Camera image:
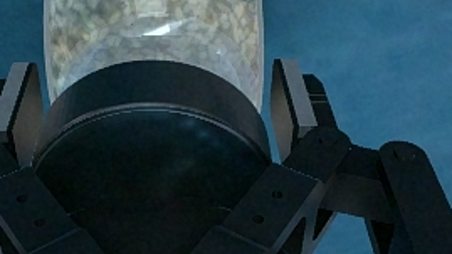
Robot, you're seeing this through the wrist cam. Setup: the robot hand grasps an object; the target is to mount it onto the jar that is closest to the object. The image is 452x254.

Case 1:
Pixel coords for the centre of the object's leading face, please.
(153, 155)
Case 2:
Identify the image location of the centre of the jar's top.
(156, 143)
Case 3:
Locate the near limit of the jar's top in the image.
(157, 56)
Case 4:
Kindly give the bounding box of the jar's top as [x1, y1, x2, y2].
[55, 57, 258, 214]
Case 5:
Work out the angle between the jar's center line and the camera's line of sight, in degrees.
40°
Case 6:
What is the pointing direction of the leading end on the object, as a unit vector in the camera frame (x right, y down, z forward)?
[-0.01, -0.59, 0.81]
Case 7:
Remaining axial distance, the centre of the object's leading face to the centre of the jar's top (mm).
8.4 mm
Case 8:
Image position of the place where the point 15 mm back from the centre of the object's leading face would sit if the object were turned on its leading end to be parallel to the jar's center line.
(153, 192)
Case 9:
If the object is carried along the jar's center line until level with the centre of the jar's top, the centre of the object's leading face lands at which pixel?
(153, 136)
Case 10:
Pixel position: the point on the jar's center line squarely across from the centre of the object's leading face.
(156, 161)
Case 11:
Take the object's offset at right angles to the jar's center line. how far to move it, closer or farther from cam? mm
farther, 2.6 mm
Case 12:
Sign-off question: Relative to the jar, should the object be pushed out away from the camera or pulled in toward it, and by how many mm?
Out away from the camera, 2.6 mm
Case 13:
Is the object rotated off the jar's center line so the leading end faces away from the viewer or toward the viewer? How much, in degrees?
0°
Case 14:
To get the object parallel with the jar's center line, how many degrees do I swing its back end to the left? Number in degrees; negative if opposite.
-1
